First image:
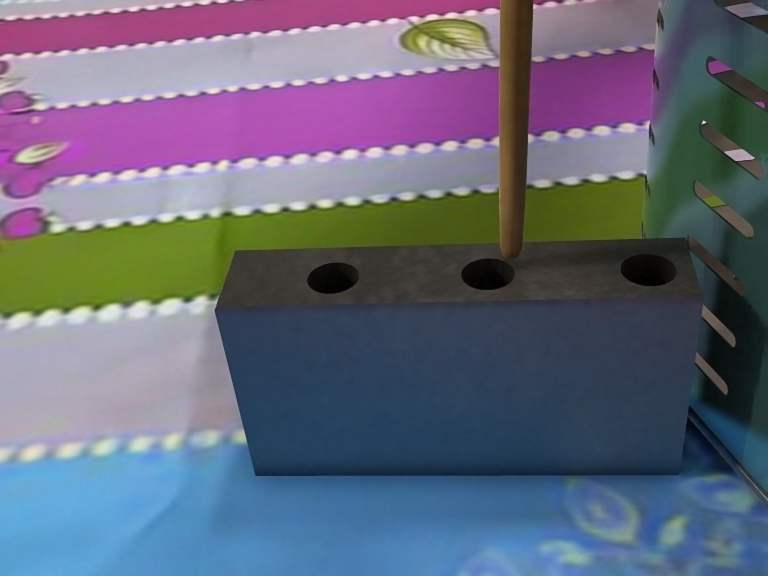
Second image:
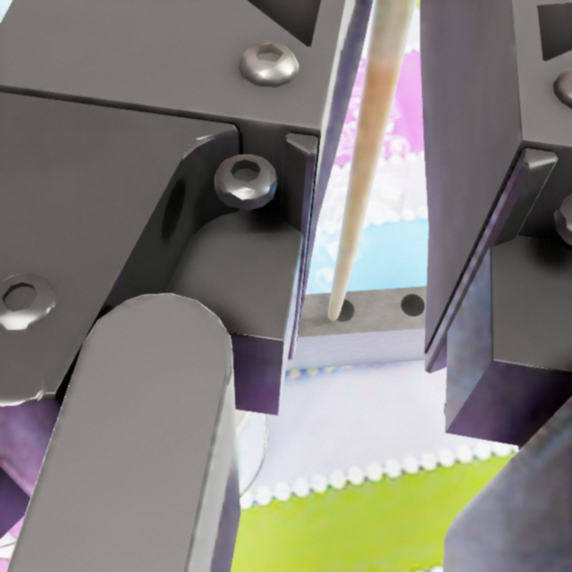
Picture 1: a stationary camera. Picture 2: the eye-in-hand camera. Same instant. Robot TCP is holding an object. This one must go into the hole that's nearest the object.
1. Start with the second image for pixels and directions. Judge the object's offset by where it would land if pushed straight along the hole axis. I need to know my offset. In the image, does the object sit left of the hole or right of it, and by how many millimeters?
Left of it, 3.4 mm

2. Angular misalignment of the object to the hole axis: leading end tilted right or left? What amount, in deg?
0 deg

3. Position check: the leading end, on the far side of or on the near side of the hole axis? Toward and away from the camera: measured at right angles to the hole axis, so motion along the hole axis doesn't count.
near side

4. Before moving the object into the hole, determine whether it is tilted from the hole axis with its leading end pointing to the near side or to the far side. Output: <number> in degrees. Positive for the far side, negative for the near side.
+6

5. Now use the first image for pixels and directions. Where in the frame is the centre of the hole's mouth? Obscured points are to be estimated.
(487, 273)

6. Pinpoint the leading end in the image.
(511, 257)

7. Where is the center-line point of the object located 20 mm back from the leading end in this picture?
(514, 164)

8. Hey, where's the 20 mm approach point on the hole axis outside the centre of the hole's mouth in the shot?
(485, 186)

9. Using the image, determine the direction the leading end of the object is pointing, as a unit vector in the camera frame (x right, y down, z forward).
[0.04, 0.85, 0.52]

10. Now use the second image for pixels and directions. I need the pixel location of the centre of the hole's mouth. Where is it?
(342, 310)

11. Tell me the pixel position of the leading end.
(332, 317)

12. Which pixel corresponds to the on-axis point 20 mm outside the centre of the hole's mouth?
(346, 292)

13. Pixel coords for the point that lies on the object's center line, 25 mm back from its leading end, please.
(335, 300)

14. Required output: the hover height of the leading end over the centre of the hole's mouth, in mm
1.5 mm

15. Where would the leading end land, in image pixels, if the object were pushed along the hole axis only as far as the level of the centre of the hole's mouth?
(332, 318)

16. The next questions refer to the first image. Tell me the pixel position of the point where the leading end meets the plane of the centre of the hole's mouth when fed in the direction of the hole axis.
(511, 263)

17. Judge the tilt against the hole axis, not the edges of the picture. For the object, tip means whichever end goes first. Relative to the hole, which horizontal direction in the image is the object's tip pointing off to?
Left

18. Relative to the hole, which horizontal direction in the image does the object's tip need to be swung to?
Right
